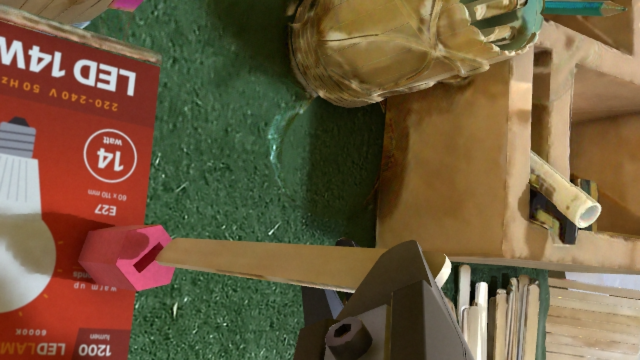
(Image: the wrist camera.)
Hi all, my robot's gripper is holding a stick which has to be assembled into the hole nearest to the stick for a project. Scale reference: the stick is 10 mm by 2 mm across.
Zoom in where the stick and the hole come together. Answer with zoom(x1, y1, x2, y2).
zoom(130, 190, 240, 300)
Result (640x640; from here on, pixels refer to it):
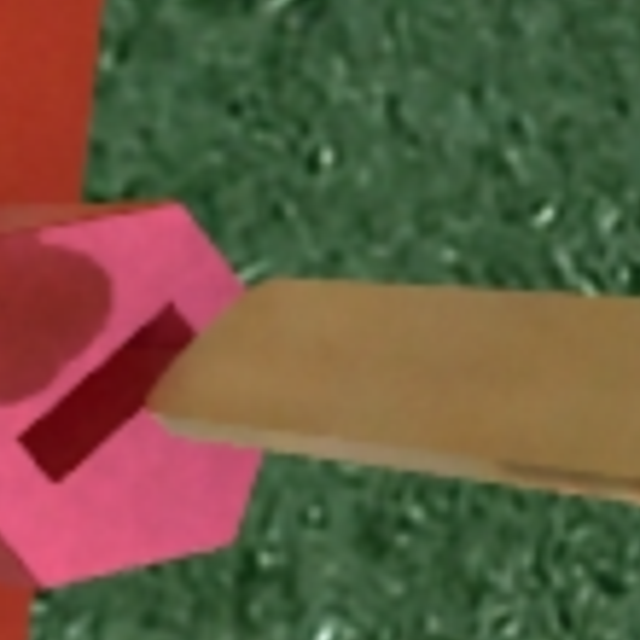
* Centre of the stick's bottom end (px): [203, 355]
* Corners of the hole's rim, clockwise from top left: [15, 438], [170, 300], [208, 348], [54, 487]
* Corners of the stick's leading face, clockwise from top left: [245, 285], [269, 310], [160, 427], [135, 402]
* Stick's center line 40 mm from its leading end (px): [537, 388]
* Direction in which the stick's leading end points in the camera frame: [-0.57, 0.05, 0.82]
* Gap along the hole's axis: 7.5 mm
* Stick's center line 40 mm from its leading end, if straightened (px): [550, 372]
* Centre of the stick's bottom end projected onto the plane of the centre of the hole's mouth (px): [149, 353]
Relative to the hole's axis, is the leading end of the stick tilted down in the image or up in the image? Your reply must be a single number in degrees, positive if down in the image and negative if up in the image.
-1
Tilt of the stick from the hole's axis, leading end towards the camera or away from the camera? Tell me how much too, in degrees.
Away, 1°
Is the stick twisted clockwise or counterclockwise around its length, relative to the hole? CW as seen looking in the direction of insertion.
Counterclockwise
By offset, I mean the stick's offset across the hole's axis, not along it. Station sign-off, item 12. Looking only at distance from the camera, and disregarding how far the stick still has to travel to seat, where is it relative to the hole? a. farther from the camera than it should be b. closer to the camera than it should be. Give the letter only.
a
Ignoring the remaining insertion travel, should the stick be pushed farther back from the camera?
No.
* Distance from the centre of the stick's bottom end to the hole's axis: 3.0 mm
